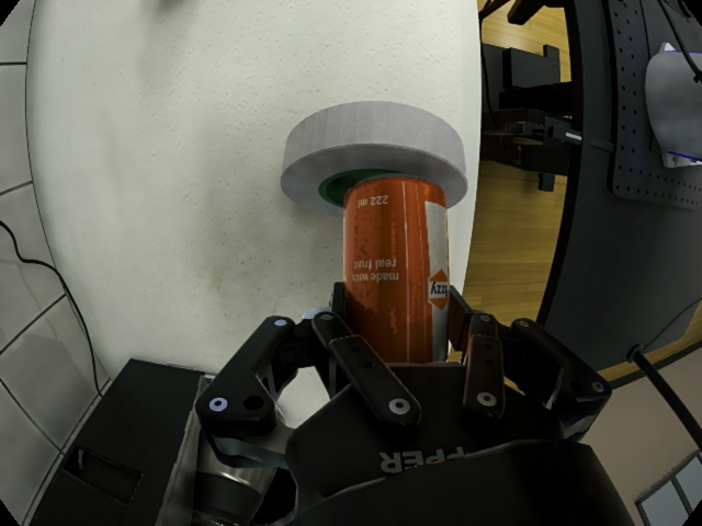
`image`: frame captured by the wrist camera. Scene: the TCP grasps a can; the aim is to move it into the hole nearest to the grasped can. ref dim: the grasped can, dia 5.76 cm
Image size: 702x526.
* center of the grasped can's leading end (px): (394, 188)
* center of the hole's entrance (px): (373, 194)
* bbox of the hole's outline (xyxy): [325, 172, 422, 210]
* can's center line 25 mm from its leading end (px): (395, 230)
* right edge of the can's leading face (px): (436, 188)
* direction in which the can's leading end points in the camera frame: [0.01, -1.00, 0.09]
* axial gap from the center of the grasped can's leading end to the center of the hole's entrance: 5.0 mm
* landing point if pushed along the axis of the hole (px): (394, 180)
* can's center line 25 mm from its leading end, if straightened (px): (394, 230)
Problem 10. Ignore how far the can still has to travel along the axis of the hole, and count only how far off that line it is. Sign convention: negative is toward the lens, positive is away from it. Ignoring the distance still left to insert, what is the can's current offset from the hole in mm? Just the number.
-21.3
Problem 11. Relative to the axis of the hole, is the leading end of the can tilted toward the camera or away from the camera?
toward
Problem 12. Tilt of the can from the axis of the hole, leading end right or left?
left
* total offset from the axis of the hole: 24.7 mm
